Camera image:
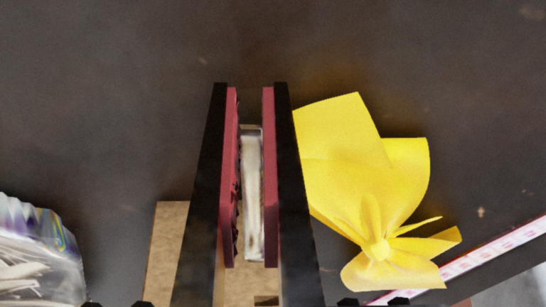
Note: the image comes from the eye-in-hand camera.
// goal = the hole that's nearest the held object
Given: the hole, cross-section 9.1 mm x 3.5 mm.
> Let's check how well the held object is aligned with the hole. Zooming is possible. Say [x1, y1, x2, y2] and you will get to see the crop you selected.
[190, 147, 350, 307]
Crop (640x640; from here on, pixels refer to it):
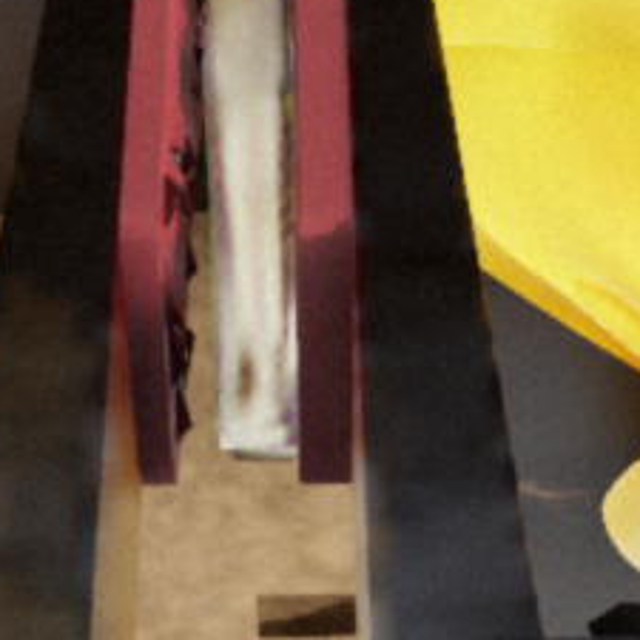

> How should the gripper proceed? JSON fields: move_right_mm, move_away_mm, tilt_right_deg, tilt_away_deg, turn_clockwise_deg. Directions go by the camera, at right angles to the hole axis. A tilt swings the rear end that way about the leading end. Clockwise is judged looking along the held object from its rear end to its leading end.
{"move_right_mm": 3.2, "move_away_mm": -10.1, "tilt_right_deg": 0, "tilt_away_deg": -22, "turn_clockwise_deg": -6}

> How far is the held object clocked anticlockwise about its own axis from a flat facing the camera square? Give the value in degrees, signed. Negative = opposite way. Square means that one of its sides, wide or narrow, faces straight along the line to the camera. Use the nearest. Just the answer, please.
-9
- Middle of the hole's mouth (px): (311, 615)
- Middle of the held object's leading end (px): (262, 458)
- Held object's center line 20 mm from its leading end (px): (254, 237)
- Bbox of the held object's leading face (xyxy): [223, 452, 302, 464]
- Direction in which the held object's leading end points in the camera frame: [0.01, 0.89, 0.45]
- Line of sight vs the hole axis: 26°
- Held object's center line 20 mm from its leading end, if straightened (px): (255, 313)
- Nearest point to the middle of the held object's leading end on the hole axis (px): (310, 576)
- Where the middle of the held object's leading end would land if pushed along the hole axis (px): (264, 499)
